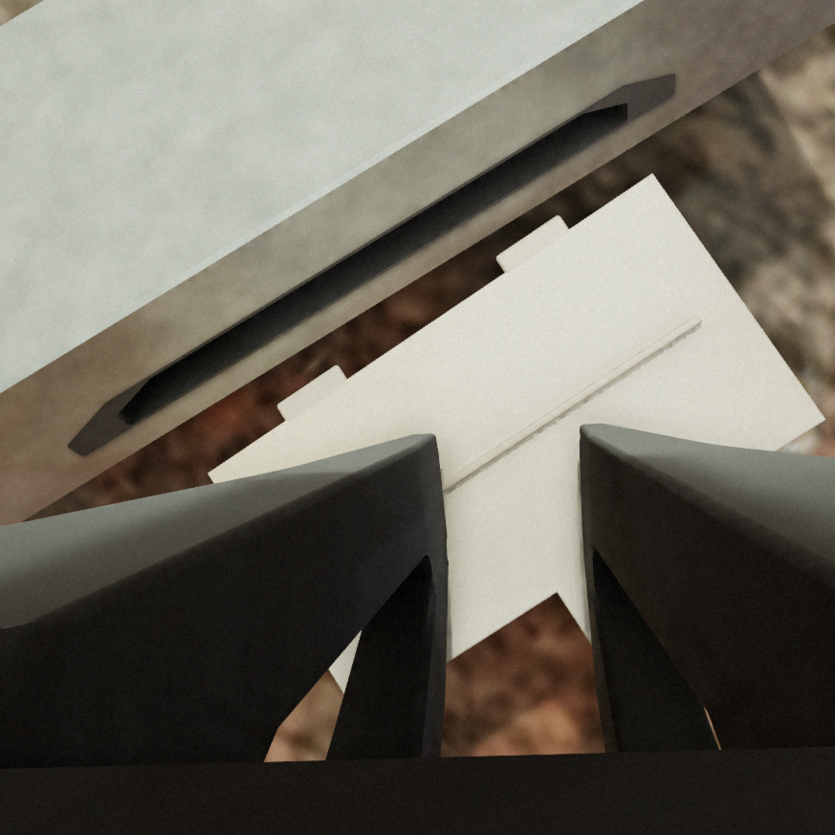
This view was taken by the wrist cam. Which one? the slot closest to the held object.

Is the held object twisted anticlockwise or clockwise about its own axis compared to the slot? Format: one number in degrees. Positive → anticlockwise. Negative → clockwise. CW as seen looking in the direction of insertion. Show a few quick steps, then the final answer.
Across its leading end, its midline runs from [276, 405] to [558, 214]
Matched to the slot, that would run from [272, 403] to [557, 220]
So it's rolled about 6° anticlockwise
So: 6
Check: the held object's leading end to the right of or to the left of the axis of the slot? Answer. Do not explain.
right
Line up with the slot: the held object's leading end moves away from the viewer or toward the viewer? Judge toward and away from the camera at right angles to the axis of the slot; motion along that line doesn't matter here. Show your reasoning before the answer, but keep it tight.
Leading end at [415, 311], slot at [373, 259]
Gap along the axis ≈ 2.3 mm
Pushed straight in, it lands at [405, 295]
Its miss has a component of 47.8 px away from the viewer
Scale that way ≈ 5.19 px/mm
Offset = 47.8 / 5.19 = 9.2 mm
So: toward
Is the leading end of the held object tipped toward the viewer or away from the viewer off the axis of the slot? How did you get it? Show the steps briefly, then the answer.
If it were straight, the held object would be seen about 60° from end-on
It's seen about 76° from end-on
Its back end leans 76 - 60 = 16° away from the viewer, so its leading end points toward the viewer
So: toward
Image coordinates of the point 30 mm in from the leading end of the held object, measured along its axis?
[570, 546]
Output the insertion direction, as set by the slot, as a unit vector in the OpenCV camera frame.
[-0.49, -0.79, 0.37]
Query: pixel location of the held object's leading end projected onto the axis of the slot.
[384, 276]
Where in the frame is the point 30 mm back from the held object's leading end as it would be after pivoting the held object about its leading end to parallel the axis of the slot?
[566, 539]
